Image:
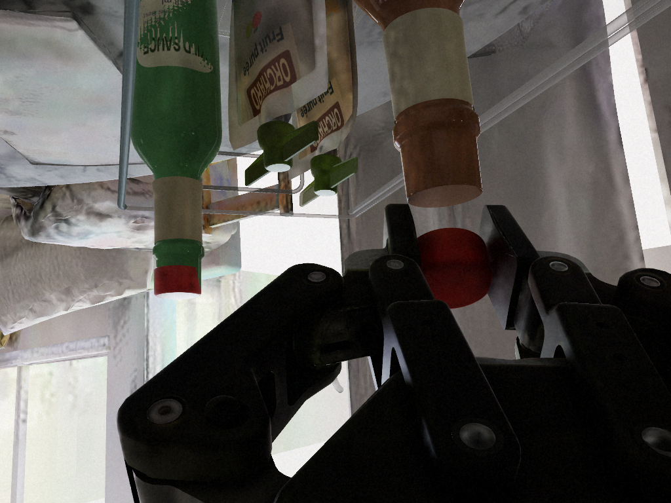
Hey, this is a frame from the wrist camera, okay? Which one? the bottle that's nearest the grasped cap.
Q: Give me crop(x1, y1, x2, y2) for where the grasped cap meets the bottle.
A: crop(330, 120, 520, 310)
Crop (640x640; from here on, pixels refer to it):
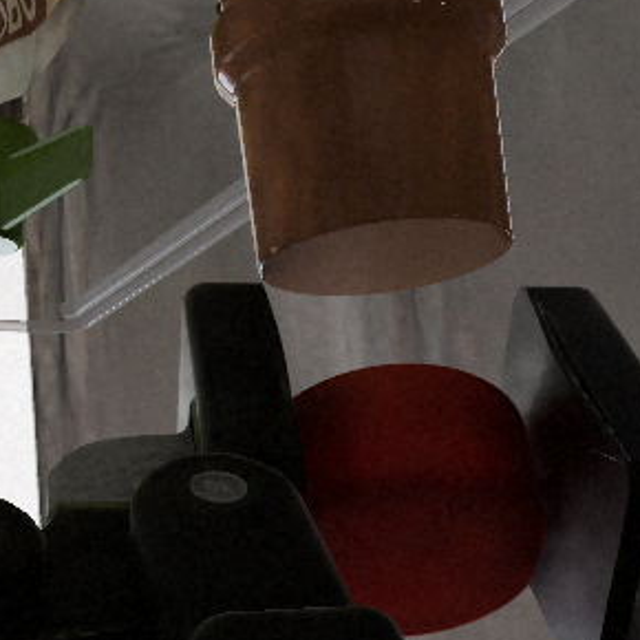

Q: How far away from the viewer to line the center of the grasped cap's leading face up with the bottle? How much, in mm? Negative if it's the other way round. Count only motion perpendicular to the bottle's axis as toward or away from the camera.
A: -6.6

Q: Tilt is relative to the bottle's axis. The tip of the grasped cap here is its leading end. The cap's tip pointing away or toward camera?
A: away

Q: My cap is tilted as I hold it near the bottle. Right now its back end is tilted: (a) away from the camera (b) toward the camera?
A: b
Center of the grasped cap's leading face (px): (387,452)
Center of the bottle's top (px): (383,259)
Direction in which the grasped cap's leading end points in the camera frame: [0.03, -0.79, 0.62]
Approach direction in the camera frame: [-0.07, -0.98, 0.21]
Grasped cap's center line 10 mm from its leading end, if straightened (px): (399,562)
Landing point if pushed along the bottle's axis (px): (367,282)
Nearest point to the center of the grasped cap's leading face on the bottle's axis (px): (404,436)
